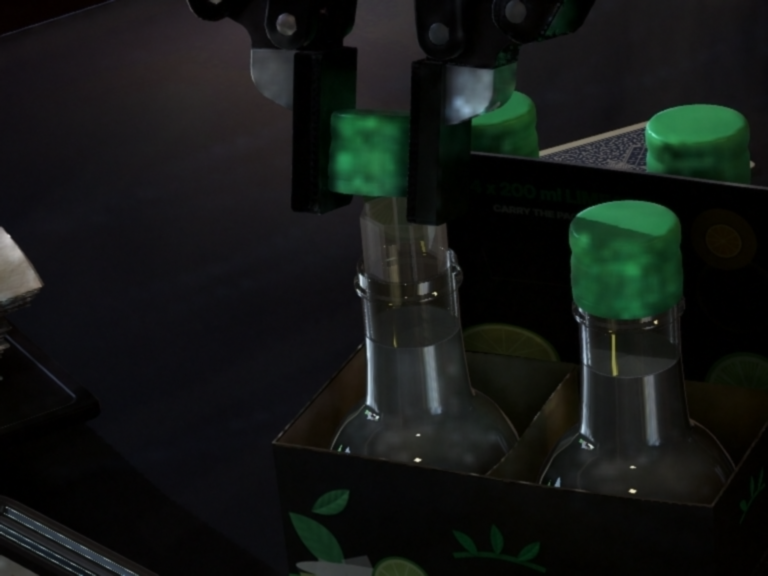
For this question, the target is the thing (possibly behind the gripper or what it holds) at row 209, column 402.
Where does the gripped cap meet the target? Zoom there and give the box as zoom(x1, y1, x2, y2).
zoom(280, 40, 510, 270)
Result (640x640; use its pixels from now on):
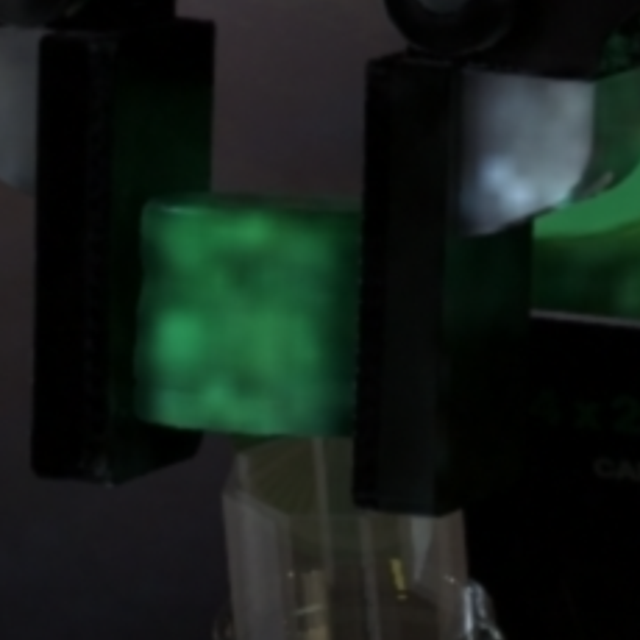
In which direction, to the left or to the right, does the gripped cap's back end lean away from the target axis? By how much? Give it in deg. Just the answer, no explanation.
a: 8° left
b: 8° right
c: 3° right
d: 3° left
b
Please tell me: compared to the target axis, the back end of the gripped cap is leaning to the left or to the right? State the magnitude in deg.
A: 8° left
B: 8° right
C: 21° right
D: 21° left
B
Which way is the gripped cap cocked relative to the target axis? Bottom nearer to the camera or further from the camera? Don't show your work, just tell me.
Nearer
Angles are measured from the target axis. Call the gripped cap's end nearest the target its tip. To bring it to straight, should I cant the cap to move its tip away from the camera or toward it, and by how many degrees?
Tip away from the camera, 19°
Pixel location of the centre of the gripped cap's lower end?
(282, 422)
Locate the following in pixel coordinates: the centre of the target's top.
(340, 472)
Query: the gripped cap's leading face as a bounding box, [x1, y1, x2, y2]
[133, 408, 431, 438]
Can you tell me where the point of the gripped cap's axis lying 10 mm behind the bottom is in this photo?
(287, 304)
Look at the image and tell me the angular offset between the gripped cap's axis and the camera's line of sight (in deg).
85
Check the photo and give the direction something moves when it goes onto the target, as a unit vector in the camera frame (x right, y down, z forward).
[0.08, 0.89, 0.45]
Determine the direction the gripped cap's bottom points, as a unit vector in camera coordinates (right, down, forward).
[-0.04, 0.99, 0.13]
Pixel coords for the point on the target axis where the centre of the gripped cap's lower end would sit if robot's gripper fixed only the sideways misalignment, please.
(335, 420)
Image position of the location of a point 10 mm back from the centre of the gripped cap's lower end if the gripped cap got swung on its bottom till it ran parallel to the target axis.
(272, 314)
